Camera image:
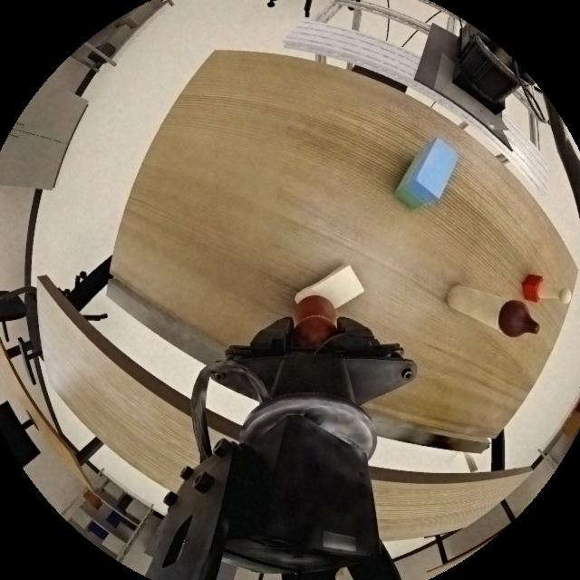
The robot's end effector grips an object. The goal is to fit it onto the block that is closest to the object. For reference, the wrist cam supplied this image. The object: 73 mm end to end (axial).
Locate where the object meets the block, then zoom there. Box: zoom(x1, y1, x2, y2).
zoom(250, 230, 420, 400)
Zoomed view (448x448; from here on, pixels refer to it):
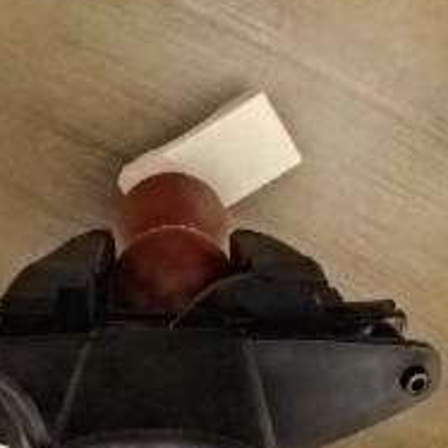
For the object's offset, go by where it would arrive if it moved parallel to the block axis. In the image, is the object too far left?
Yes
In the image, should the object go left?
No
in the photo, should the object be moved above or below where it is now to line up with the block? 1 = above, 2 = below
1
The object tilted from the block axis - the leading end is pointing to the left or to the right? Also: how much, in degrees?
1° left
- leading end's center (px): [171, 226]
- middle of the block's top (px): [210, 171]
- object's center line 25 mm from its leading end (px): [172, 248]
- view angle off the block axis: 12°
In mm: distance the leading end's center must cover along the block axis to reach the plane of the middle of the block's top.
Hard to tell when looking along the axis: probably 2 to 24 mm. A side view would help.
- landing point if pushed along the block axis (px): [171, 219]
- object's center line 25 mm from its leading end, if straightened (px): [171, 248]
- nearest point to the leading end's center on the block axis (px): [212, 176]
